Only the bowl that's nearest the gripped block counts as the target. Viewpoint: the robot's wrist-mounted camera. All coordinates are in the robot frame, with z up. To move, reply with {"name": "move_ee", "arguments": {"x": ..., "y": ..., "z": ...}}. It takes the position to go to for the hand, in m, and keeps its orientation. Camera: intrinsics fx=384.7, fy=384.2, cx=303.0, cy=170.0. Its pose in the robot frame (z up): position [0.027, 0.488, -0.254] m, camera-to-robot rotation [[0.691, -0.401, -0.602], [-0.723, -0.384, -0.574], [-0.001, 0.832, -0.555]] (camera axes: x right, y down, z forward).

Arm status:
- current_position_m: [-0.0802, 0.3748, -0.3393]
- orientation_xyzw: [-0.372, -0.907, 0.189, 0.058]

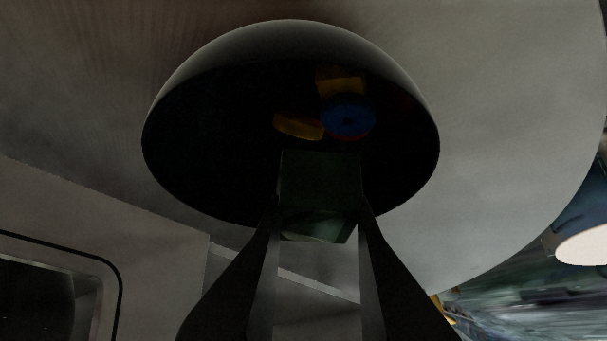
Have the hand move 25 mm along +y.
{"name": "move_ee", "arguments": {"x": -0.0802, "y": 0.3998, "z": -0.3393}}
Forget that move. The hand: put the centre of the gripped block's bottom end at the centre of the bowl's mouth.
{"name": "move_ee", "arguments": {"x": -0.1108, "y": 0.3635, "z": -0.3599}}
